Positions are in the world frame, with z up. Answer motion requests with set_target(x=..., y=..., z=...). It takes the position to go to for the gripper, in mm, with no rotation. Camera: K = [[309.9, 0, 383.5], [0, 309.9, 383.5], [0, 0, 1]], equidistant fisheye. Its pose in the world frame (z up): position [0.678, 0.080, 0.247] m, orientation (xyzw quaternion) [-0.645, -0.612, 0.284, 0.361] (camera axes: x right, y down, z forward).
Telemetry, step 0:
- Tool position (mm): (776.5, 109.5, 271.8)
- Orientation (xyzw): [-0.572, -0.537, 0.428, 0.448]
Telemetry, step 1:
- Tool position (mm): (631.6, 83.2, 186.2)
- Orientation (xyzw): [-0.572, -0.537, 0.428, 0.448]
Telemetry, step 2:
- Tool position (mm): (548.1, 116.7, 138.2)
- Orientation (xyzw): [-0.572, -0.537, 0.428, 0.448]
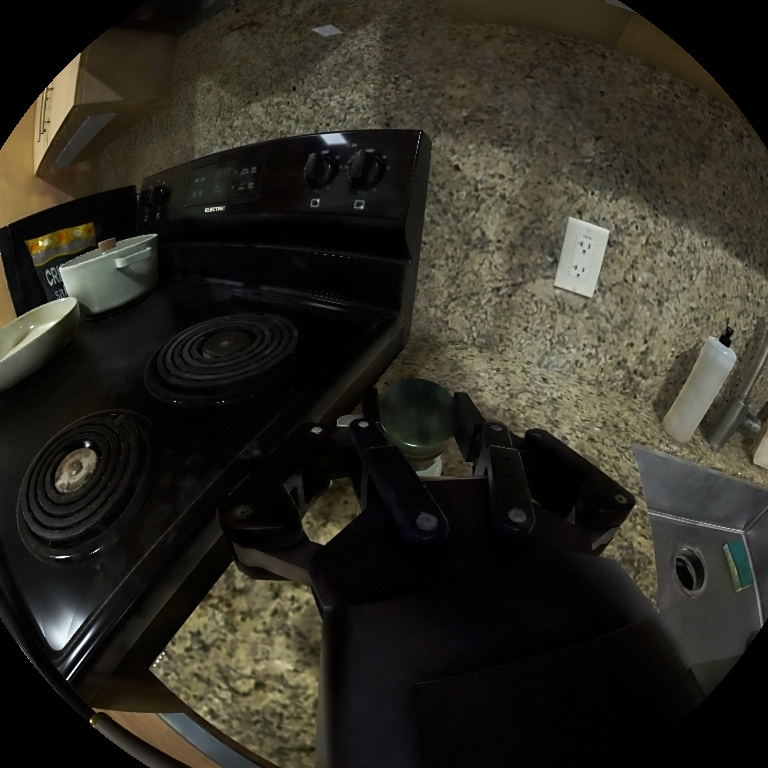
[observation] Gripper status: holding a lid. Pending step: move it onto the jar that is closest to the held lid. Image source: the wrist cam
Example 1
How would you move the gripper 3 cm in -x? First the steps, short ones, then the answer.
Now at (548.1, 116.7, 138.2)
Move by (-30.0, 0.0, 0.0)
x: 548.1 - 30.0 = 518.1
y: 116.7 + 0.0 = 116.7
z: 138.2 + 0.0 = 138.2
Answer: set_target(x=518.1, y=116.7, z=138.2)
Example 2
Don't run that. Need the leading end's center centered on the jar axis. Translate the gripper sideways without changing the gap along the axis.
set_target(x=548.3, y=116.5, z=138.2)
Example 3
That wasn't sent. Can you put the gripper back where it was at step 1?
set_target(x=631.6, y=83.2, z=186.2)
